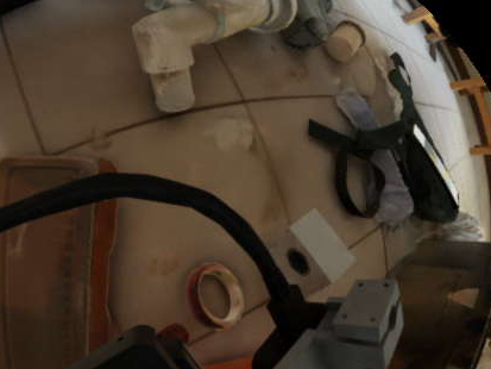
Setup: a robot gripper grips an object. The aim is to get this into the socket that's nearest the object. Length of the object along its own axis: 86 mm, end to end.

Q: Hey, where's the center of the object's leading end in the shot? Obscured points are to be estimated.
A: [186, 328]
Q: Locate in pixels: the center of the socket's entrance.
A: [297, 262]
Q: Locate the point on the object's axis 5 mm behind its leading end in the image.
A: [180, 333]
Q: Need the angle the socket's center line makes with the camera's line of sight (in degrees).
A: 56°
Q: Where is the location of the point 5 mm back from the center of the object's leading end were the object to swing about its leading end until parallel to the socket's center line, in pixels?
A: [180, 333]
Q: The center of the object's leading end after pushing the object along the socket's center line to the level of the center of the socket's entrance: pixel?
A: [290, 251]
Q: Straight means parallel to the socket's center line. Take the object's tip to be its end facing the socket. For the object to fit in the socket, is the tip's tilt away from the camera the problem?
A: No
